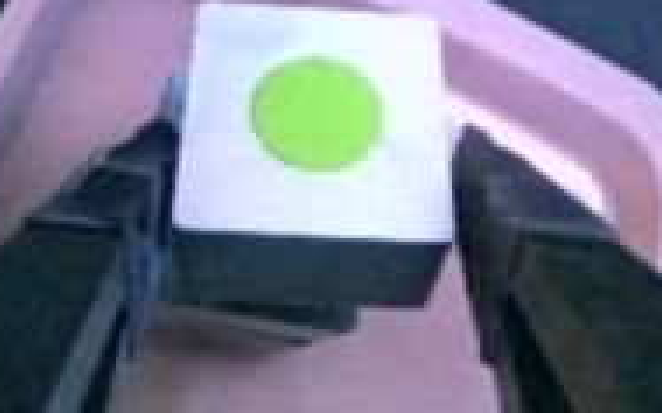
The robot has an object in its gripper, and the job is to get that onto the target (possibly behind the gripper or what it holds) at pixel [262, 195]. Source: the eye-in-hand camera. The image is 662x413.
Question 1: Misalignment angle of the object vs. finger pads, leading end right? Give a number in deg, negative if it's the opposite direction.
0
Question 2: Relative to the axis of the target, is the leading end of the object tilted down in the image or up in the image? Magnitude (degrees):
18° down
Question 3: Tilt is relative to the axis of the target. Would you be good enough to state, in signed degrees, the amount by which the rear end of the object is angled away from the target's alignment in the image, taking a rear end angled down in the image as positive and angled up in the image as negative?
-18°
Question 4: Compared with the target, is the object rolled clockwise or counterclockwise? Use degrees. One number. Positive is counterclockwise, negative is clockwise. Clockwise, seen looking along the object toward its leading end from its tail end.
4
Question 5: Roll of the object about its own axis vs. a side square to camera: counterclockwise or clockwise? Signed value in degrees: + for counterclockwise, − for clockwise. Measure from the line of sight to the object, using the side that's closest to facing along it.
7
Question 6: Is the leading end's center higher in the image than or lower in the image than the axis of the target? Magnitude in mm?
1 mm lower
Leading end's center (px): [304, 188]
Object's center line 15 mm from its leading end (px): [313, 135]
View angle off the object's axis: 29°
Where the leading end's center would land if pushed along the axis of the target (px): [287, 202]
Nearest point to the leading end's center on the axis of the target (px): [278, 181]
